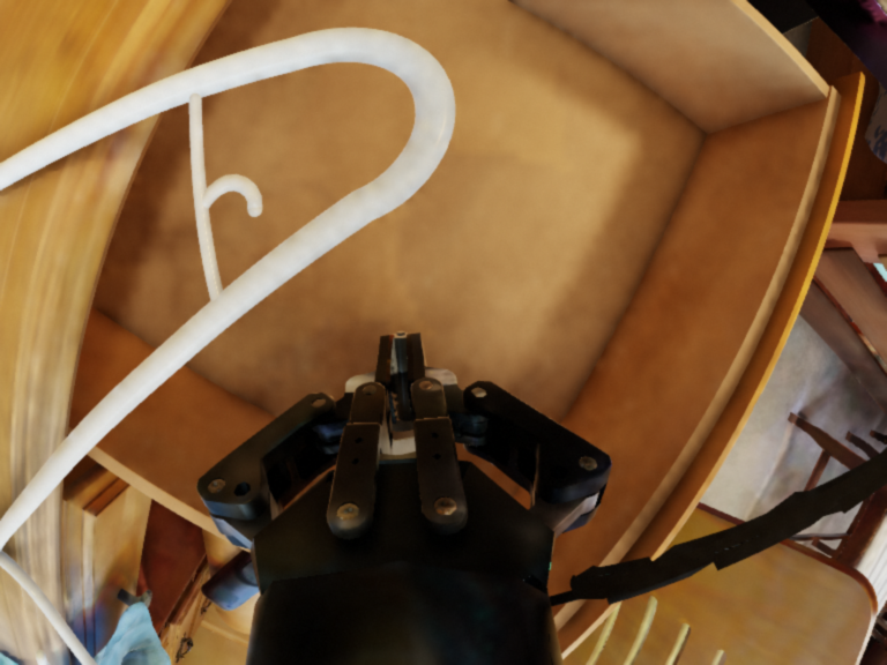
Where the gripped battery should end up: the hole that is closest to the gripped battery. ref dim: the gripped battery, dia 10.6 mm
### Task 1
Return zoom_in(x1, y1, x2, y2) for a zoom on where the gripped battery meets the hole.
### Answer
zoom_in(360, 320, 490, 450)
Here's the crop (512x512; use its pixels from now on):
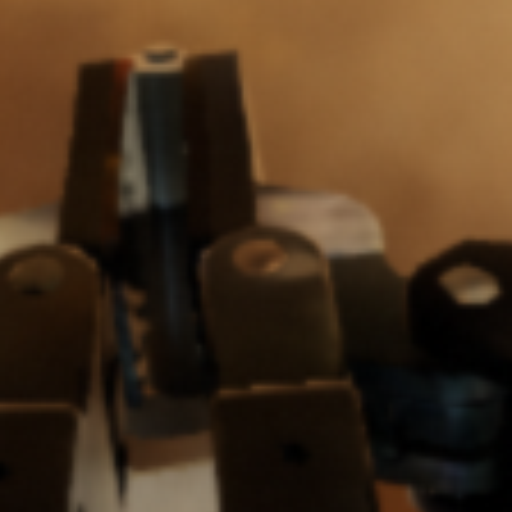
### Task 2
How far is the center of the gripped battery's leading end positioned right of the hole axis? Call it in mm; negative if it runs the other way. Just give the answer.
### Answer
2.7
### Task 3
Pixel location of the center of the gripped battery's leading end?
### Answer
x=189, y=384
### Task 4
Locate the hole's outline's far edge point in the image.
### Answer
x=168, y=391
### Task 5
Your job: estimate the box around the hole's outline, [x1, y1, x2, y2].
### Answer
[108, 391, 231, 438]
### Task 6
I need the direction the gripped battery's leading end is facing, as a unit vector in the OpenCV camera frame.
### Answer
[0.05, 0.96, 0.29]
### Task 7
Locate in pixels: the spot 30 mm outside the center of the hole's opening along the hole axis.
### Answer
x=149, y=183
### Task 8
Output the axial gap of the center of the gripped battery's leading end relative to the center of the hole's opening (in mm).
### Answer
3.0 mm
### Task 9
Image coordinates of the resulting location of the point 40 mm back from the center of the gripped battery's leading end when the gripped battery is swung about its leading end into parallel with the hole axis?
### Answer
x=163, y=72
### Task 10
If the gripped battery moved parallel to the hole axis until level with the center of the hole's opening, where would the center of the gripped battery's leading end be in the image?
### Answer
x=191, y=406
